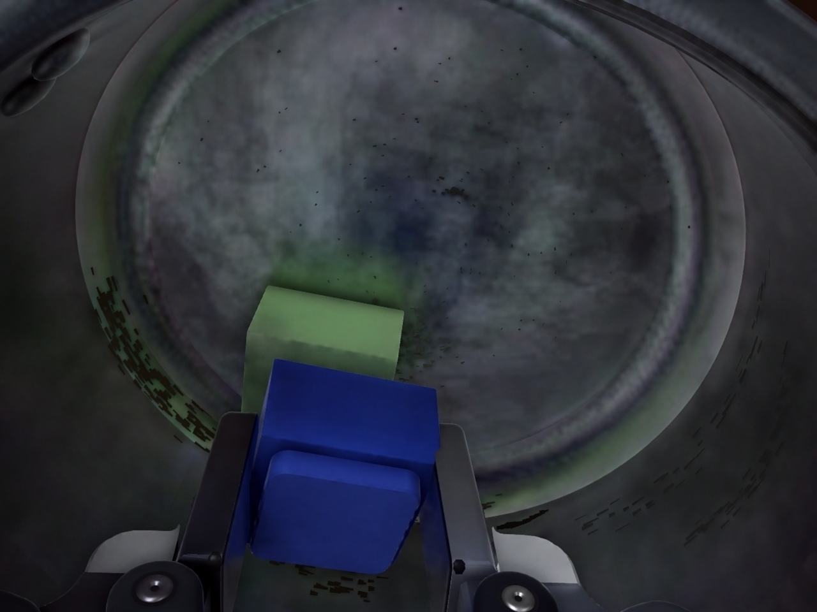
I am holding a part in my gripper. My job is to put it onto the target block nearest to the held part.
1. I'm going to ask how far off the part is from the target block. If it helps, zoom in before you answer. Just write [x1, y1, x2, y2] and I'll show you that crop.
[140, 160, 570, 590]
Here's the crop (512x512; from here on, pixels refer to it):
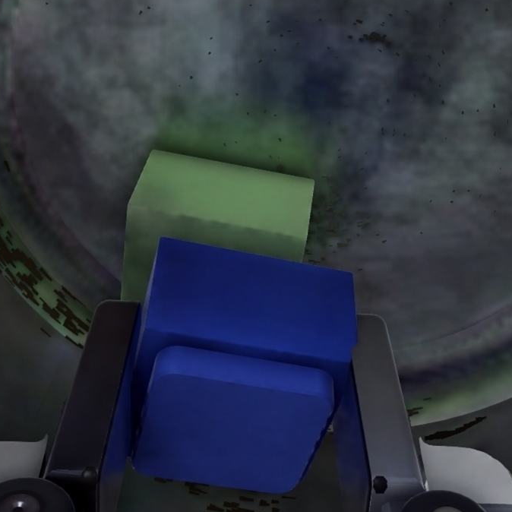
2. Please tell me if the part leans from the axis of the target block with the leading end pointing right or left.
Left
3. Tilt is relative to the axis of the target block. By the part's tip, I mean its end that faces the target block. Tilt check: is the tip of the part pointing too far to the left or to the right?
left
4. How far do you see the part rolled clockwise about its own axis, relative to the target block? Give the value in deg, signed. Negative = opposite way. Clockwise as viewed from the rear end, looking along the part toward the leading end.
5.9
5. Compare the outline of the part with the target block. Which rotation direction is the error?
Clockwise
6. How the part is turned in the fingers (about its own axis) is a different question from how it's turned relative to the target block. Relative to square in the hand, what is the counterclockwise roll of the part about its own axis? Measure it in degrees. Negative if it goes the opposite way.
-9.6
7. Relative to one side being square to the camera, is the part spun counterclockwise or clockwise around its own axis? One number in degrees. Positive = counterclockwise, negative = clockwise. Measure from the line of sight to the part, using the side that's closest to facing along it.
-10.2
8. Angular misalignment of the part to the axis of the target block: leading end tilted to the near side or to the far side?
Near side
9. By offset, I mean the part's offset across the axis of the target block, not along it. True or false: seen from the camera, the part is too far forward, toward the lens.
True
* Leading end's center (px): (237, 318)
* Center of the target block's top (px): (207, 291)
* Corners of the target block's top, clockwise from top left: (126, 203), (308, 237), (280, 369), (115, 340)
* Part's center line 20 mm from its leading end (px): (230, 417)
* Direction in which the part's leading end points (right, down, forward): [-0.02, -0.63, 0.78]
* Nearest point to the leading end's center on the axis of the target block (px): (196, 331)
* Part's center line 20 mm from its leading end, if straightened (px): (218, 406)
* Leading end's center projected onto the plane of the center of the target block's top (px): (245, 278)
